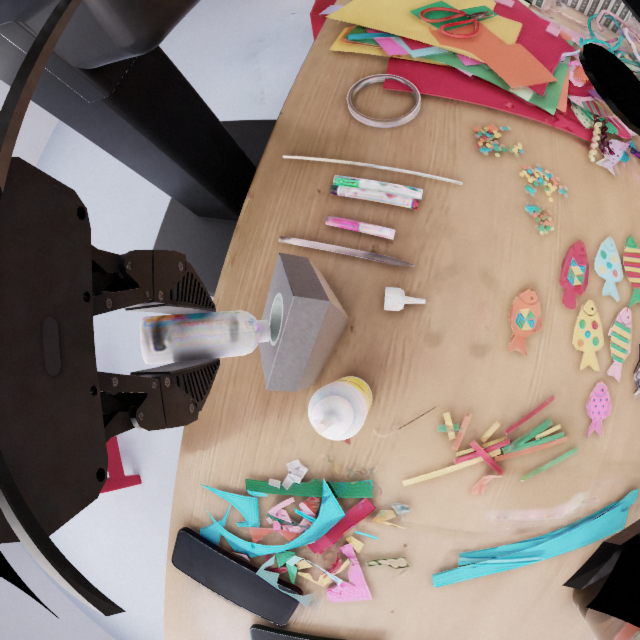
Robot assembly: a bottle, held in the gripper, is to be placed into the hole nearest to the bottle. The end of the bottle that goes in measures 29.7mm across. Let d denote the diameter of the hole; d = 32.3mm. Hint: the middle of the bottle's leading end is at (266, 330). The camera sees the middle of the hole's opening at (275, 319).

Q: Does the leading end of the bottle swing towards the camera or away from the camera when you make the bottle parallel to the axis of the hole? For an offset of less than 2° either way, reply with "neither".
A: towards
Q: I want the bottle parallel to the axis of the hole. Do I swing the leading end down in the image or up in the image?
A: down
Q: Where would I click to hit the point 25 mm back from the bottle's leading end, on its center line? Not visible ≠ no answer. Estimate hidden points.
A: (232, 333)
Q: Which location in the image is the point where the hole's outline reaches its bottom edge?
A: (273, 341)
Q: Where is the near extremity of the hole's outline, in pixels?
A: (281, 319)
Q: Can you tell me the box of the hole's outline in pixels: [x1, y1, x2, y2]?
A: [270, 296, 281, 341]
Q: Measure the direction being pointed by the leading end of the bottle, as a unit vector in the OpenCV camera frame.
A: [0.88, -0.07, 0.47]
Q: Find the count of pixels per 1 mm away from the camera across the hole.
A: 0.3
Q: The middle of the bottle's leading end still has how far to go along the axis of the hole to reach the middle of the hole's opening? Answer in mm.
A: 5.7 mm
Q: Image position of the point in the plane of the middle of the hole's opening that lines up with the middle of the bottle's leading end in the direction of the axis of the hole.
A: (274, 331)
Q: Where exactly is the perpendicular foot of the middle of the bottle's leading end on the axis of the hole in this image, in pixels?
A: (267, 318)
